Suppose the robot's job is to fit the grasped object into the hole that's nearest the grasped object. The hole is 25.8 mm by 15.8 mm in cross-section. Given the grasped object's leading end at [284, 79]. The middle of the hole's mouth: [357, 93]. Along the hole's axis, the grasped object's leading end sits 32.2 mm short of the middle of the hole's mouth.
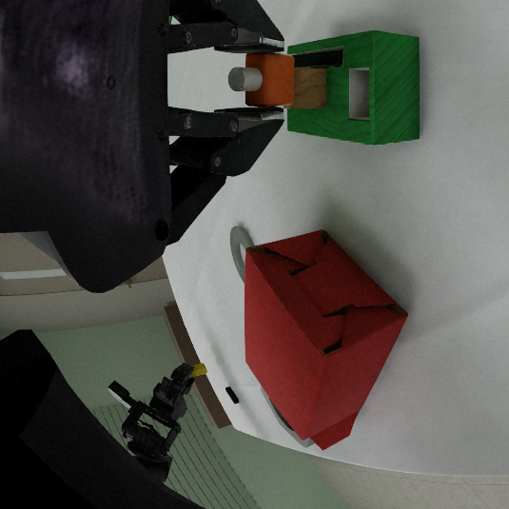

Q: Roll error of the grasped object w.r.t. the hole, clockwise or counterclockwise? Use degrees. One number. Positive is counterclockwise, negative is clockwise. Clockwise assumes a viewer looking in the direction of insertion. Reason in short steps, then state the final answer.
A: Across its leading end, its midline runs from [284, 103] to [285, 56]
Matched to the hole, that would run from [285, 103] to [284, 56]
So it's rolled about 2° clockwise
Final answer: -2
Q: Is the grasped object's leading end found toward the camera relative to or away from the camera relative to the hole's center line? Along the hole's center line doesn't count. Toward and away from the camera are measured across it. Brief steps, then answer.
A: Leading end at [284, 79], hole at [357, 93]
Gap along the axis ≈ 32.2 mm
Pushed straight in, it lands at [336, 80]
Its miss has a component of 21.2 px away from the camera
Scale that way ≈ 1.16 px/mm
Offset = 21.2 / 1.16 = 18.3 mm
Final answer: Away
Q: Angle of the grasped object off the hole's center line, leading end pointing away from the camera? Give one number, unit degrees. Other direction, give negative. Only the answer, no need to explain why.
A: 27
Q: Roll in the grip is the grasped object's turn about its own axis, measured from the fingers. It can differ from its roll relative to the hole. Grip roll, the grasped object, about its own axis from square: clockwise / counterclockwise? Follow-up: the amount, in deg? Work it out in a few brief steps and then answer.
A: Across its leading end, its midline runs from [284, 103] to [285, 56]
Square in the fingers, that would run from [284, 103] to [284, 56]
So it's rolled about 1° clockwise
Final answer: Clockwise, 1 degree
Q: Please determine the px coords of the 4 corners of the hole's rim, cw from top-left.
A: [347, 68], [368, 66], [368, 120], [347, 119]
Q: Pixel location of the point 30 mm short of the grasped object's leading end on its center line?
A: [245, 79]
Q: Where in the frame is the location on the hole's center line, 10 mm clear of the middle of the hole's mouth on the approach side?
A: [342, 93]
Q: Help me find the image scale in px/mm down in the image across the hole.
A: 2.0
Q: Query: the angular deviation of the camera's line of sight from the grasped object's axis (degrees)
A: 35 degrees
